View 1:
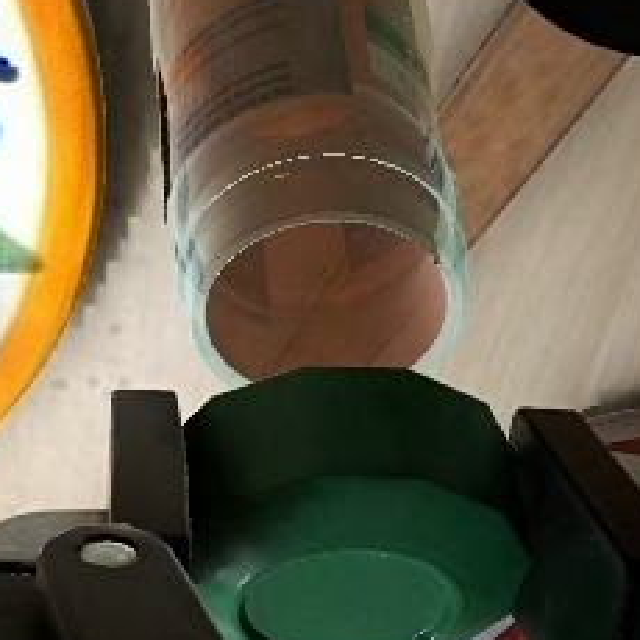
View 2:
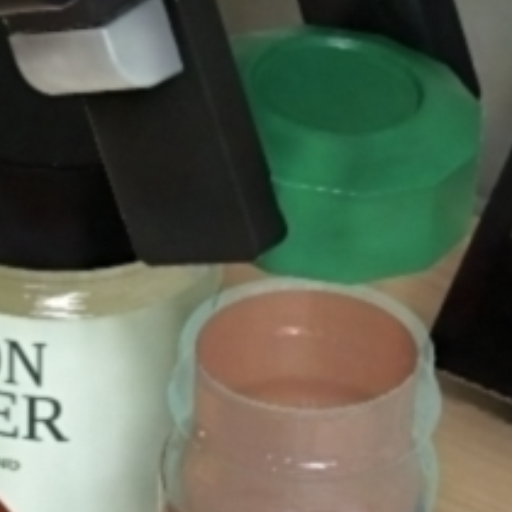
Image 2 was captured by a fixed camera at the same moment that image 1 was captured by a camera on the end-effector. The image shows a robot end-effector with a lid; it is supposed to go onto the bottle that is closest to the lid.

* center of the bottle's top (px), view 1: [326, 318]
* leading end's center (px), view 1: [331, 478]
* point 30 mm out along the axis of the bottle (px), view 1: [349, 499]
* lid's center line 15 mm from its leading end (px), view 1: [343, 592]
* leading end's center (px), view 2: [320, 194]
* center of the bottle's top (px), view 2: [306, 343]
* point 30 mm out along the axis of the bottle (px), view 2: [315, 155]
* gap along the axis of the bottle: 25.2 mm
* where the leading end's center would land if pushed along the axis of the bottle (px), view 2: [313, 353]
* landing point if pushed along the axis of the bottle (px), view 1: [313, 329]

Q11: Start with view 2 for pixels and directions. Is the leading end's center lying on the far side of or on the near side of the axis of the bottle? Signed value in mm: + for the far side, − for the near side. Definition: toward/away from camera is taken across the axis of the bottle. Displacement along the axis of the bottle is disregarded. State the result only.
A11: -2.2

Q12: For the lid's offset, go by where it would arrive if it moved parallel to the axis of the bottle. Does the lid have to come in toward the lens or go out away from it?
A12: out

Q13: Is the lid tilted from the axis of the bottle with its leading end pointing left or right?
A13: left

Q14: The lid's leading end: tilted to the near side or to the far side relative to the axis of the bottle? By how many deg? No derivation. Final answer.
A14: far side, 2°

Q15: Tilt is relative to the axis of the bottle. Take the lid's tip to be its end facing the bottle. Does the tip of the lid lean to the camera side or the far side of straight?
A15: It leans to the far side, by 2°.

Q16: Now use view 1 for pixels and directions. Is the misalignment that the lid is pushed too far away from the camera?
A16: Yes

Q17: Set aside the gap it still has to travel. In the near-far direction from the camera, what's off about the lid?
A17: It's too far from the camera.
